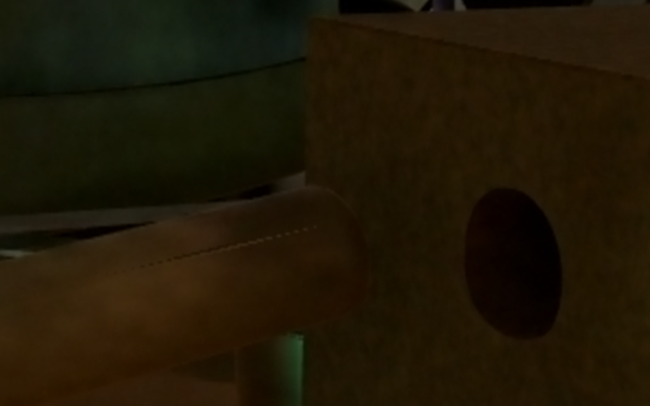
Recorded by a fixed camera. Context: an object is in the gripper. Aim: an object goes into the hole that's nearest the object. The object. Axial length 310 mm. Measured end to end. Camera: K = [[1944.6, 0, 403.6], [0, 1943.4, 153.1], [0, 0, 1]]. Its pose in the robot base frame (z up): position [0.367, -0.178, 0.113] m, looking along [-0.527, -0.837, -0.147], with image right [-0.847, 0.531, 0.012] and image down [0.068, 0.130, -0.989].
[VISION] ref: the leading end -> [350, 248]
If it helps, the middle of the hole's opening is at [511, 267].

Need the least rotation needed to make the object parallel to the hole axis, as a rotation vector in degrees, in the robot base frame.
[0, -8, 0]
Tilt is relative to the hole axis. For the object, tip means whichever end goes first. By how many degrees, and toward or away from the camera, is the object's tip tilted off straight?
2 degrees, toward the camera.
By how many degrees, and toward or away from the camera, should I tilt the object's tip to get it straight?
2 degrees, away from the camera.
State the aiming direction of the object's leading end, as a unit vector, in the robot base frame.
[-0.99, 0.00, 0.13]
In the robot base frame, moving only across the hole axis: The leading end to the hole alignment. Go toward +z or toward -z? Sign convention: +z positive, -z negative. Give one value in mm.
-3.0
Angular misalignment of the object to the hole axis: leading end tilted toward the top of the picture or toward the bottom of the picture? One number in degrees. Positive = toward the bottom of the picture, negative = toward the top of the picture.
-7
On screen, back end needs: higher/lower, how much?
Higher, 7°
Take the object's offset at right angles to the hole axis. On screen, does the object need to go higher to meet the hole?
No
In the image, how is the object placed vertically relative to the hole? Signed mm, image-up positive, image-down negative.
+3.0 mm
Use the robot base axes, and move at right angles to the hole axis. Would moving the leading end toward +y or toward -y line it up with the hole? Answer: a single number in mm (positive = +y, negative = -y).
0.4
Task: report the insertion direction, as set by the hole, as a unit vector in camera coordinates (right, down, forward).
[0.85, -0.07, 0.53]
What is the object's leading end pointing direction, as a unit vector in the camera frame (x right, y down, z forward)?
[0.84, -0.20, 0.50]
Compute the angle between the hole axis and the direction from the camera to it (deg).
55 degrees
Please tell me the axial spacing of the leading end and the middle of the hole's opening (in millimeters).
15.0 mm
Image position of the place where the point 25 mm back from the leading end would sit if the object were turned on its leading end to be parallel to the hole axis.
[44, 281]
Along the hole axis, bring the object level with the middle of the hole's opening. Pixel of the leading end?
[509, 230]
